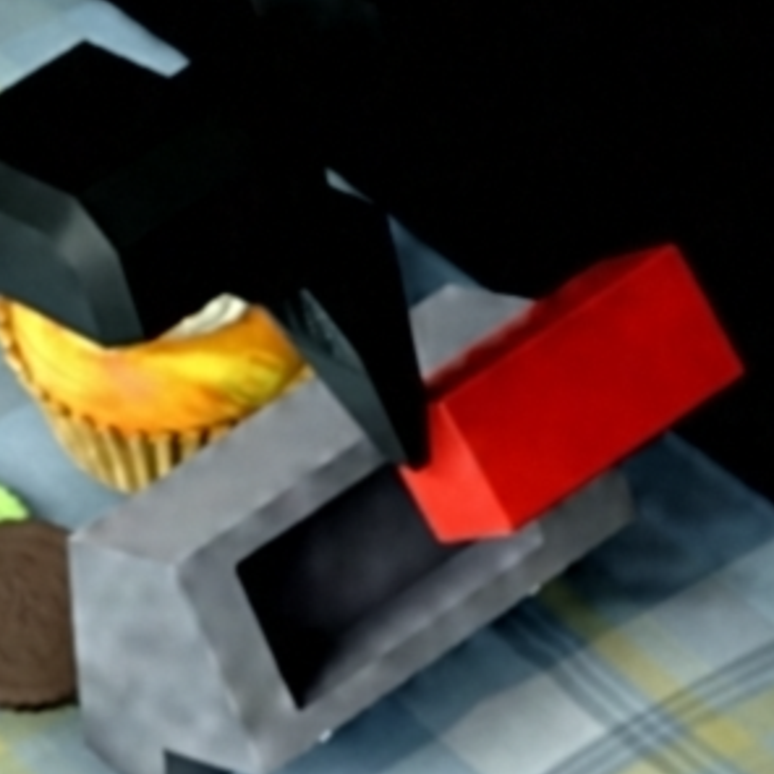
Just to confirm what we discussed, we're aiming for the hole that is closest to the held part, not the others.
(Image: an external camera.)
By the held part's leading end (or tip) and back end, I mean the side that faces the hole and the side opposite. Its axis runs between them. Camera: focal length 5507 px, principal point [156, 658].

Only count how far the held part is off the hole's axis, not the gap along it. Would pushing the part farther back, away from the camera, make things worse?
Yes
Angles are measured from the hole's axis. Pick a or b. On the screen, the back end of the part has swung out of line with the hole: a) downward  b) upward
b
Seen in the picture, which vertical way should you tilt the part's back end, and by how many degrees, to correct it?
Down, 9.1°
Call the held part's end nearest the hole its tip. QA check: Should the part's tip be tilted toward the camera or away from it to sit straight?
The tip should be tilted 10.2° toward the camera.
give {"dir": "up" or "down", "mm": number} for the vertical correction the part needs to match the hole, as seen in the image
{"dir": "down", "mm": 34}
